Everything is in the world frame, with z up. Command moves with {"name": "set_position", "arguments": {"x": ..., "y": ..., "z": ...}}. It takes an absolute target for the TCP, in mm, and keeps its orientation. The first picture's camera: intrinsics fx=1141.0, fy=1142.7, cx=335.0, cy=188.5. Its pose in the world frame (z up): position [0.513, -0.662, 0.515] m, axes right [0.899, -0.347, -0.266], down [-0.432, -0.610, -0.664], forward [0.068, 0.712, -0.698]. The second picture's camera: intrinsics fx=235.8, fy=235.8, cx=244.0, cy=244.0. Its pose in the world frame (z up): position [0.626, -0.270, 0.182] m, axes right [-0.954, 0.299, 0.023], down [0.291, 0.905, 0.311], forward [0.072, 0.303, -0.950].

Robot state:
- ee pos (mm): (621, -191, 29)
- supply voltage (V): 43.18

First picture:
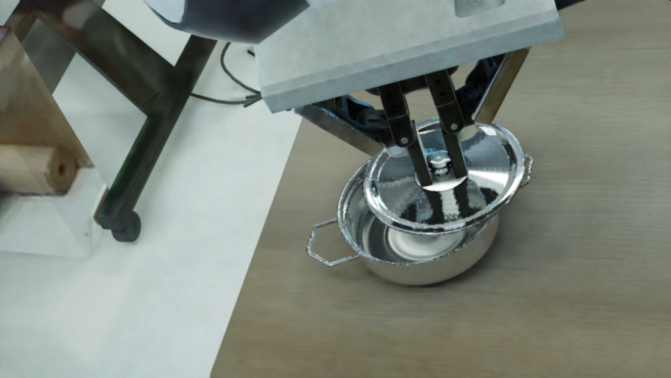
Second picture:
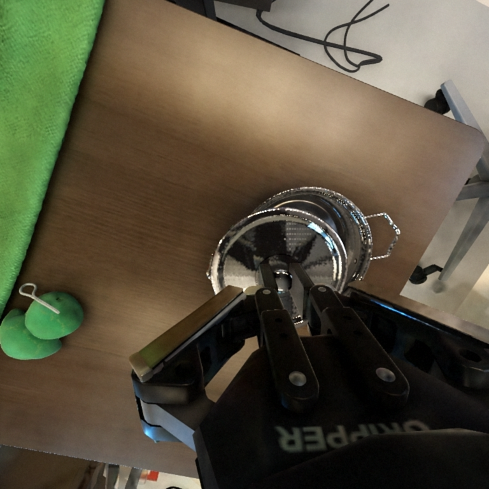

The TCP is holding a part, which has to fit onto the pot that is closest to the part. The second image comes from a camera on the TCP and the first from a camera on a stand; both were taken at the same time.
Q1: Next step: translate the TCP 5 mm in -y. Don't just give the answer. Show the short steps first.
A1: Now at (621, -191, 29)
Move by (0, -5, 0)
x: 621 + 0 = 621
y: -191 - 5 = -196
z: 29 + 0 = 29
Final answer: {"name": "set_position", "arguments": {"x": 621, "y": -196, "z": 29}}
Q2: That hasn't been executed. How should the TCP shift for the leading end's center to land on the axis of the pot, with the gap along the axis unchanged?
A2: {"name": "set_position", "arguments": {"x": 600, "y": -197, "z": 29}}
